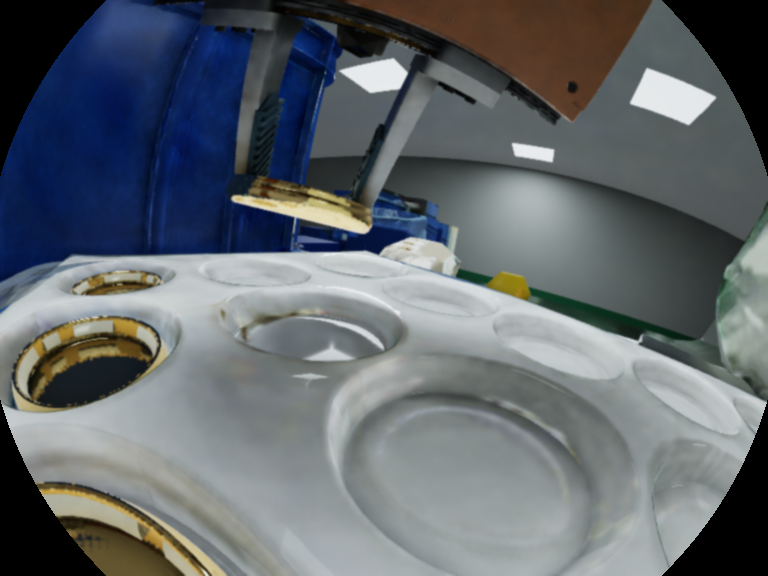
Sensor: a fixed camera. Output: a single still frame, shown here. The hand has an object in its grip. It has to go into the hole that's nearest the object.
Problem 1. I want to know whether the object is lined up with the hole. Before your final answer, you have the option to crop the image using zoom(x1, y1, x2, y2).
zoom(160, 140, 550, 530)
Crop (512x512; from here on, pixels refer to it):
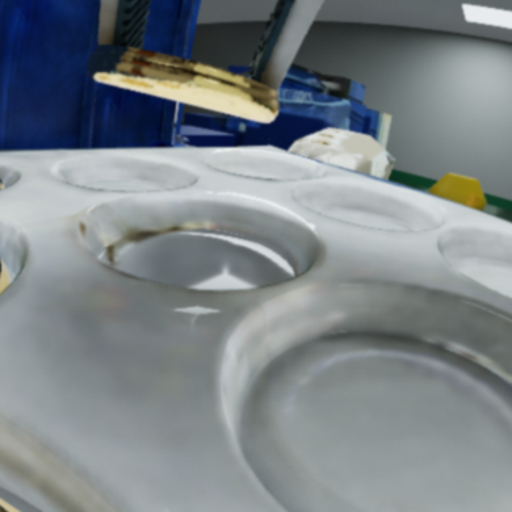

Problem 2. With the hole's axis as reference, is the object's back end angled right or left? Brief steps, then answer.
Bottom at [178, 100]
10 mm back along its center line: [186, 71]
If it were straight, that would be at [182, 70]
The difference has a component of 4.0 px right
At about 2.92 px/mm, that's 4.0 / 2.92 = 1.4 mm
Its back end leans asin(1.4 / 10) = 8° that way, so its bottom points left
=> right

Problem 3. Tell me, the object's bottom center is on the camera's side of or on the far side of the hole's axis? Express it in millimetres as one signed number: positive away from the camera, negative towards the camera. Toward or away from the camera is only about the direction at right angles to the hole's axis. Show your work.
Bottom at [178, 100], hole at [201, 225]
Gap along the axis ≈ 40.9 mm
Pushed straight in, it lands at [167, 215]
Its miss has a component of 7.5 px away from the camera
Scale that way ≈ 0.96 px/mm
Offset = 7.5 / 0.96 = 7.8 mm
=> 7.8

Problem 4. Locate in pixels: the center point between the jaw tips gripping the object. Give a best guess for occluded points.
[186, 75]

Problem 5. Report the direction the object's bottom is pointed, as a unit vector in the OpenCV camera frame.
[-0.28, 0.94, 0.18]

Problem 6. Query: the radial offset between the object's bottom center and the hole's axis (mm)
14.5 mm
